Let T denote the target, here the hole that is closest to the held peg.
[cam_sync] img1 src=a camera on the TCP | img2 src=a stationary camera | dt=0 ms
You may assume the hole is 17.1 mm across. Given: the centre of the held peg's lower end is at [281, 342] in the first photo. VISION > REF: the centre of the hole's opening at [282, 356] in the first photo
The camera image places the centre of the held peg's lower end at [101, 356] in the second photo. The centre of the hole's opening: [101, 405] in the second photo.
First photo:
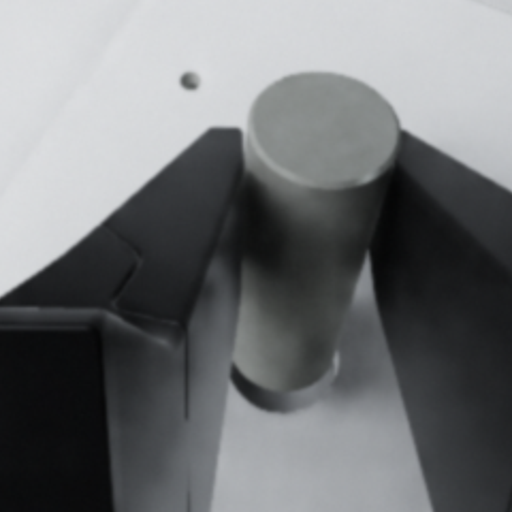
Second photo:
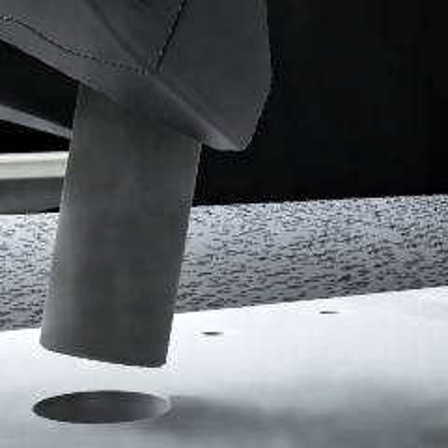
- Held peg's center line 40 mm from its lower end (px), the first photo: [314, 179]
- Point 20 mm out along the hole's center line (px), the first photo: [284, 318]
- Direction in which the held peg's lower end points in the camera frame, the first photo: [-0.05, 0.60, 0.80]
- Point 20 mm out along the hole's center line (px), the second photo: [96, 247]
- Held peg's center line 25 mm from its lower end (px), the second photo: [133, 158]
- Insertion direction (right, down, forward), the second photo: [0.04, 0.99, 0.14]
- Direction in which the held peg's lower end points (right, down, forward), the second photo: [-0.15, 0.99, 0.04]
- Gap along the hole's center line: 6.2 mm
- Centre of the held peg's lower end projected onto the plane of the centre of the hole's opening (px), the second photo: [103, 404]
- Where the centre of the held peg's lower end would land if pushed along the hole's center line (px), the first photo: [281, 353]

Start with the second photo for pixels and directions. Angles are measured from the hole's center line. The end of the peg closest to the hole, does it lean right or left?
It leans left.

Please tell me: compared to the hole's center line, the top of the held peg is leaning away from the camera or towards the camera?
Away

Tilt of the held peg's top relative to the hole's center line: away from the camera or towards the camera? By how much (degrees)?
Away, 6.1°

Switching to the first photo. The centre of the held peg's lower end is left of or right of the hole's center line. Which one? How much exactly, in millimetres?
Left, 0.2 mm

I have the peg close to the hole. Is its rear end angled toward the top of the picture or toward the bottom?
Top

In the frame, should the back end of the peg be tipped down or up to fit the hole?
down
